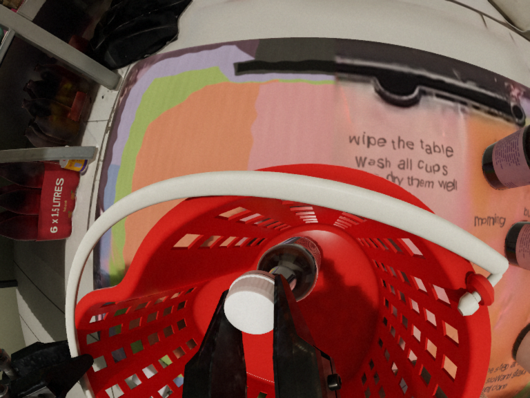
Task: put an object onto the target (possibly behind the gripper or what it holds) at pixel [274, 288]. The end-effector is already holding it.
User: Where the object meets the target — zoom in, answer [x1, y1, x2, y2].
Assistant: [200, 230, 300, 330]
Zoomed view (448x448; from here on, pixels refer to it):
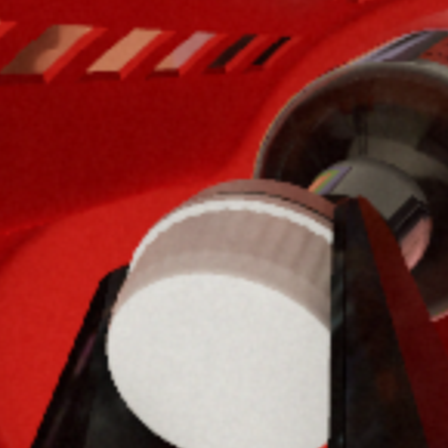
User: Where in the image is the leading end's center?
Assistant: (268, 276)
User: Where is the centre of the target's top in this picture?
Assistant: (334, 259)
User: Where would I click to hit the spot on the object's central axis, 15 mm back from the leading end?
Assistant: (226, 375)
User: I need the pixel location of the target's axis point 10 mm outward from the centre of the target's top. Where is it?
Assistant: (310, 289)
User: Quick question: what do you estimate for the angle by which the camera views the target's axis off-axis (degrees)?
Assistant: 21.5 degrees
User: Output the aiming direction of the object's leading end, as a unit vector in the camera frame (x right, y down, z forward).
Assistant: [0.20, -0.19, 0.96]
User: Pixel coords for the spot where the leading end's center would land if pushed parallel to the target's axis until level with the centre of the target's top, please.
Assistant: (306, 237)
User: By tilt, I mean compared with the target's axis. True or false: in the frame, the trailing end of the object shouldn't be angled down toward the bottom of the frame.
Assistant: True
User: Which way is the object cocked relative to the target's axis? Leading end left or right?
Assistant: left
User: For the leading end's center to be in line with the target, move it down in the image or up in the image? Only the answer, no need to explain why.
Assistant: down
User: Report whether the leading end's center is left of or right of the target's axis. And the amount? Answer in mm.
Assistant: left, 3 mm
